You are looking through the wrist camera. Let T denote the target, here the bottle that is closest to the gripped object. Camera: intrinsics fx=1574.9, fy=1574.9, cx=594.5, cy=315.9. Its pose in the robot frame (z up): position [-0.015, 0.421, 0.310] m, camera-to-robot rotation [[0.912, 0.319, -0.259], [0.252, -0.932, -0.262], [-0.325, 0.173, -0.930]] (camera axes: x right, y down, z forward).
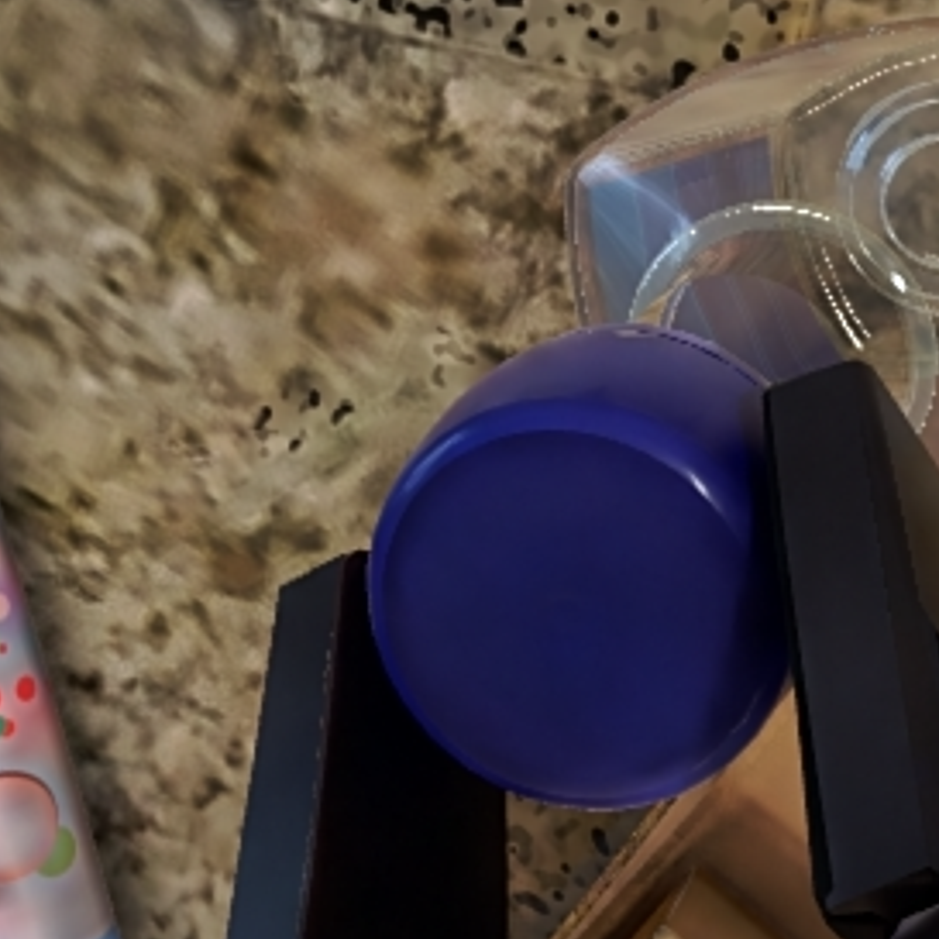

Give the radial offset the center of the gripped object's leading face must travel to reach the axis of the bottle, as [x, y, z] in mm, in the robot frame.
[0.7, 3.9, 0.0]
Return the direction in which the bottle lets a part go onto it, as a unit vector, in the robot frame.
[0.00, 0.00, -1.00]
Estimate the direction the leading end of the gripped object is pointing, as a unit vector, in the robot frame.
[-0.10, 0.02, -0.99]
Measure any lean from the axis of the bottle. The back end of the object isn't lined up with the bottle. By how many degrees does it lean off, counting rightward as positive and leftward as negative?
+5.3°
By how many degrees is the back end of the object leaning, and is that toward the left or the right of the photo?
5.3°, toward the right.
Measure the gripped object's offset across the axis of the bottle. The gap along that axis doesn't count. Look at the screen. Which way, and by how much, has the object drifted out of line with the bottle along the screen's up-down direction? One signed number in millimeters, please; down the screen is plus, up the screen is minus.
+3.6 mm
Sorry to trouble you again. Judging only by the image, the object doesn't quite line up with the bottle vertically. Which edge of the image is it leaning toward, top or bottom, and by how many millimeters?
Bottom, 3.6 mm
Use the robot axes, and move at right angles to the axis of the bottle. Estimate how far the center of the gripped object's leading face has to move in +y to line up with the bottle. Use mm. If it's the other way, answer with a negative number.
+3.9
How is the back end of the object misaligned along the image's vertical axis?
Tilted down
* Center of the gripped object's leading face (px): (638, 506)
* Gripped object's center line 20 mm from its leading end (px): (573, 608)
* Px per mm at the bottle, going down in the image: 10.8
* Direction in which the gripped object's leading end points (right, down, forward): [0.24, -0.22, 0.95]
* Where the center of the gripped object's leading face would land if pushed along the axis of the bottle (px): (713, 434)
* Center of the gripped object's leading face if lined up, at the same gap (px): (658, 464)
